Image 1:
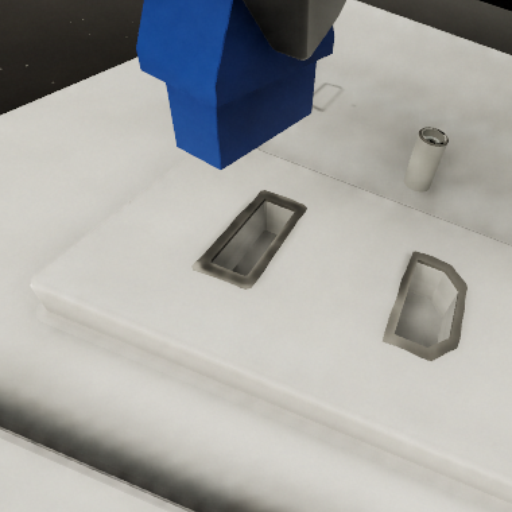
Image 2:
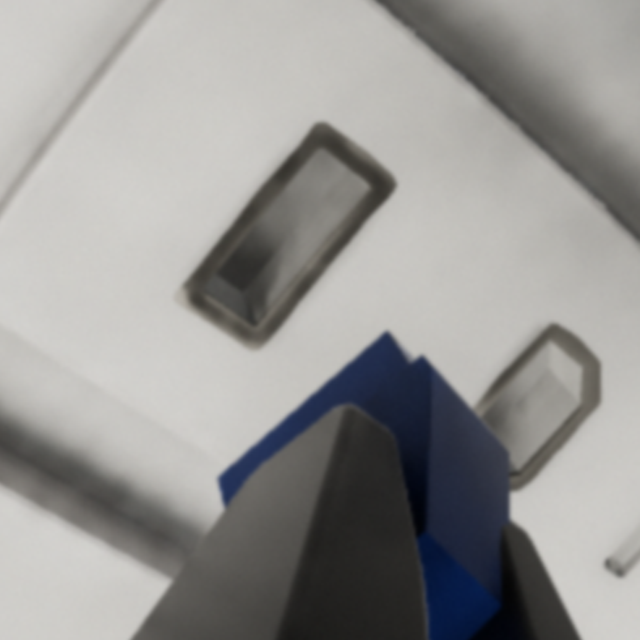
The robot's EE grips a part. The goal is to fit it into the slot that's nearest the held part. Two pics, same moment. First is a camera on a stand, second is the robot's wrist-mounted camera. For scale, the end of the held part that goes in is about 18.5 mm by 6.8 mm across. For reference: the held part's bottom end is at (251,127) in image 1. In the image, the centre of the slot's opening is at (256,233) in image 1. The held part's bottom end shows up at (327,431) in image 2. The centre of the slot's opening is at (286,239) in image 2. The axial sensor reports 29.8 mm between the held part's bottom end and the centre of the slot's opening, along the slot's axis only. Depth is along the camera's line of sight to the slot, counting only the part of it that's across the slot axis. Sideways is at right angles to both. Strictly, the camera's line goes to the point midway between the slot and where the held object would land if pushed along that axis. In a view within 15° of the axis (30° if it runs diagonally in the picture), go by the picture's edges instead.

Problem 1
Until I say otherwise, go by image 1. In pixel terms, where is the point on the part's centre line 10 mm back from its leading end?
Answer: (250,57)
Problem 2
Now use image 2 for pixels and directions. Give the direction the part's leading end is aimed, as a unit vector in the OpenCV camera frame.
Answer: [-0.24, -0.50, 0.84]
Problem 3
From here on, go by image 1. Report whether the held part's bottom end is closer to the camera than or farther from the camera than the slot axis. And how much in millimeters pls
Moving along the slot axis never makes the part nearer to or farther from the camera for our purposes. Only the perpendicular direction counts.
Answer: 6.7 mm closer
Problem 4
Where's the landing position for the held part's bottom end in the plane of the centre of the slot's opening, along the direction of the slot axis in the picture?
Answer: (253,260)
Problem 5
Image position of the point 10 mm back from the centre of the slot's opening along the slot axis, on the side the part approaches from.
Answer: (256,197)
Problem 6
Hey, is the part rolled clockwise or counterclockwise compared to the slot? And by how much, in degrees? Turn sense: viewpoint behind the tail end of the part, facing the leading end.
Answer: 10° clockwise
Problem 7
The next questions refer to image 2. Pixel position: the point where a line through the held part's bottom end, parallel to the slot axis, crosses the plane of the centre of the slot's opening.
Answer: (271,298)
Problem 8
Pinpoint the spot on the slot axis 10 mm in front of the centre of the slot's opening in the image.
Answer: (304,271)
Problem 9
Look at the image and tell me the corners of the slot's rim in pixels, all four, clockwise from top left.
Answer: (319,145), (374,188), (256,328), (200,290)
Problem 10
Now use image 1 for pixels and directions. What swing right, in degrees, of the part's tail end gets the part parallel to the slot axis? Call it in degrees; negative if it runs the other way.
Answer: 0
